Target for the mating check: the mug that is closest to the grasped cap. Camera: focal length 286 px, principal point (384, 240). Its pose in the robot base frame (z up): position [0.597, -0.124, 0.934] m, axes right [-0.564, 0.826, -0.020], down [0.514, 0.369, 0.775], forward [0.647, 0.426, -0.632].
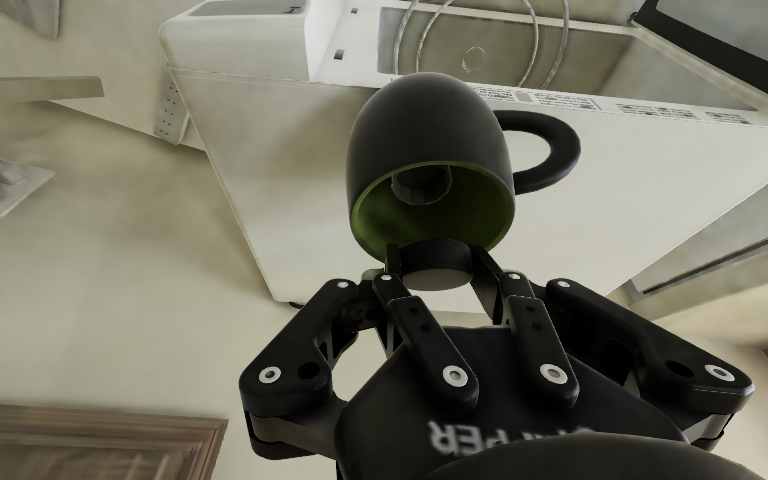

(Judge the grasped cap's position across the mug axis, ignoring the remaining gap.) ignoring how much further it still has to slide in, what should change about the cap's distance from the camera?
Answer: make it closer
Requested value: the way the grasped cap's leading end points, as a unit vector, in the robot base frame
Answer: [-0.17, -0.14, -0.97]
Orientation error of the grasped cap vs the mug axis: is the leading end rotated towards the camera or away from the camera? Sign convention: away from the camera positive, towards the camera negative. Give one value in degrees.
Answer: -13
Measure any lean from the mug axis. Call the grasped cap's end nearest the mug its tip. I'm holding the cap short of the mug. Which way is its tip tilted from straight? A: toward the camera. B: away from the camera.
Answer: A
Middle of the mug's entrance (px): (429, 227)
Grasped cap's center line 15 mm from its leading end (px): (434, 277)
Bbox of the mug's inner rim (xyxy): [355, 165, 508, 267]
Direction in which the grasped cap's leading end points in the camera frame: [0.00, -0.90, 0.44]
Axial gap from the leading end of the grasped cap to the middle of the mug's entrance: 6 mm
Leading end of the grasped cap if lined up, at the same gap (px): (430, 234)
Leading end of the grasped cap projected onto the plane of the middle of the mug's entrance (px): (431, 245)
